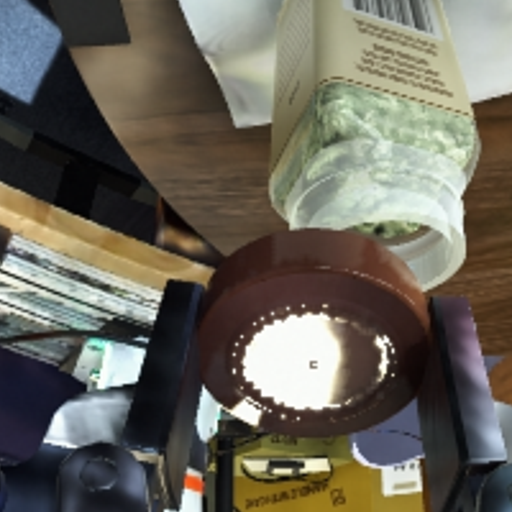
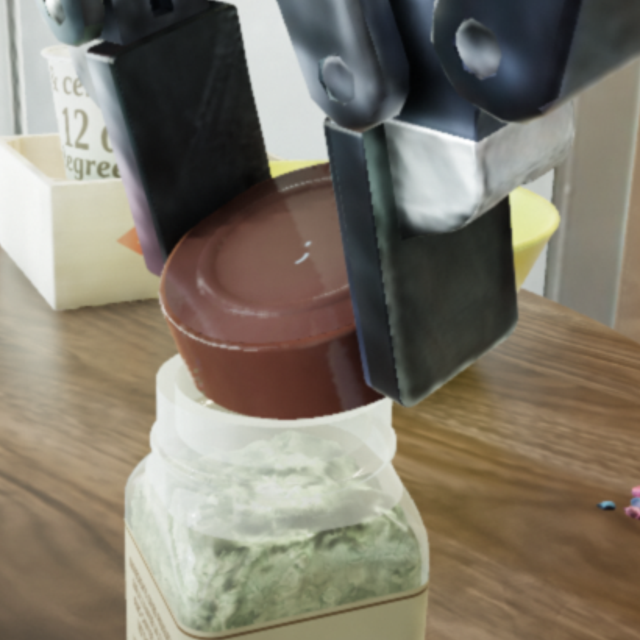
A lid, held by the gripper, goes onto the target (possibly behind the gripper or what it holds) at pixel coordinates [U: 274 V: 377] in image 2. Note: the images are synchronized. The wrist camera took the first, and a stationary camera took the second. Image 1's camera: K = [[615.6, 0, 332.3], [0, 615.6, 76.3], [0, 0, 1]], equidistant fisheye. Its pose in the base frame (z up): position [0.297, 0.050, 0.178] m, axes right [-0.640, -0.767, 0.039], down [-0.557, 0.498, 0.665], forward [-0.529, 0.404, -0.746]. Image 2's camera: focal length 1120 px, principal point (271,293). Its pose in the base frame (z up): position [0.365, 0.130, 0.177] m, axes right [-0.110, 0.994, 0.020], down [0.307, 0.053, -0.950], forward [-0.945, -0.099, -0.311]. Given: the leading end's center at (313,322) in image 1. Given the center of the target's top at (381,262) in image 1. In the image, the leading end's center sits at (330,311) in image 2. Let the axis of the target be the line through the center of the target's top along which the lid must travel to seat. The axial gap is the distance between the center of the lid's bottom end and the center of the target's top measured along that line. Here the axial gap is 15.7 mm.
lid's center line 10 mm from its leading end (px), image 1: (314,356)
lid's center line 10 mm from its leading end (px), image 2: (312,256)
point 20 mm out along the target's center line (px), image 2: (276,256)
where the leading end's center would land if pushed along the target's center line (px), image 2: (326,411)
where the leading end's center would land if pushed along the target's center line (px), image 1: (312,256)
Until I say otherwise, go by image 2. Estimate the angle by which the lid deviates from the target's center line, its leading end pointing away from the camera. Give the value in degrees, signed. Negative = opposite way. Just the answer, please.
17.9
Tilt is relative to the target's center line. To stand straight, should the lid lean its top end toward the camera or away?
away
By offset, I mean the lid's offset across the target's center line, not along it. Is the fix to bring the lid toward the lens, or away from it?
Away from the lens, 12.7 mm.
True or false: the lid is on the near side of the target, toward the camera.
True
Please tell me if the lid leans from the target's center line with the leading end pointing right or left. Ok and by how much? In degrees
17.0 degrees right
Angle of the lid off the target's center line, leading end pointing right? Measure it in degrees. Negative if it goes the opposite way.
17.0
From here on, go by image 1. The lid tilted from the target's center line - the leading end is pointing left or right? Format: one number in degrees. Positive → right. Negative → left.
-1.5
